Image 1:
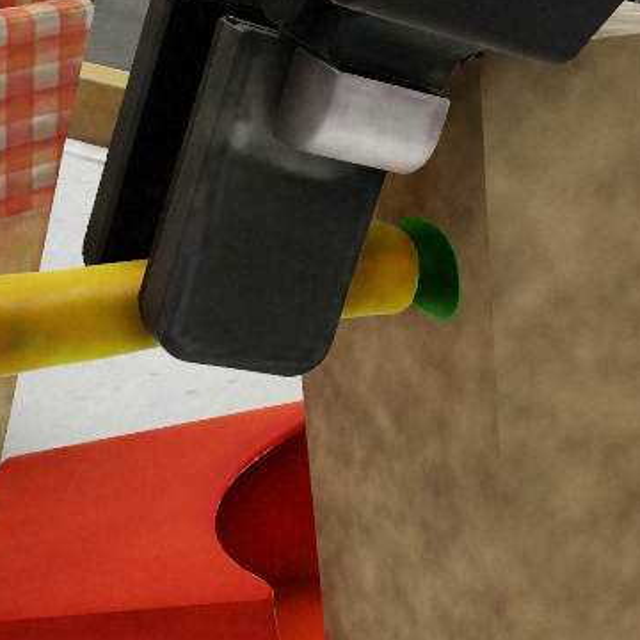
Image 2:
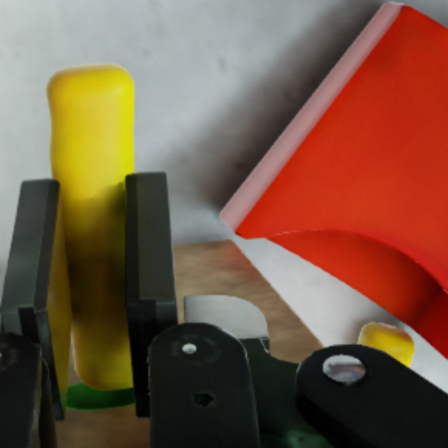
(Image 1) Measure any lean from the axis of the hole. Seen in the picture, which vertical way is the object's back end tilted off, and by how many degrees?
Up, 3°
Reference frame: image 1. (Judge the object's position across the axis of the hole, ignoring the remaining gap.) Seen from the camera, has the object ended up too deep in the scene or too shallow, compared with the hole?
Too deep
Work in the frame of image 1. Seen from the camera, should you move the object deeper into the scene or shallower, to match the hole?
Shallower
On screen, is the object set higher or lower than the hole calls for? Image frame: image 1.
higher
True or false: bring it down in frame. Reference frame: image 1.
True
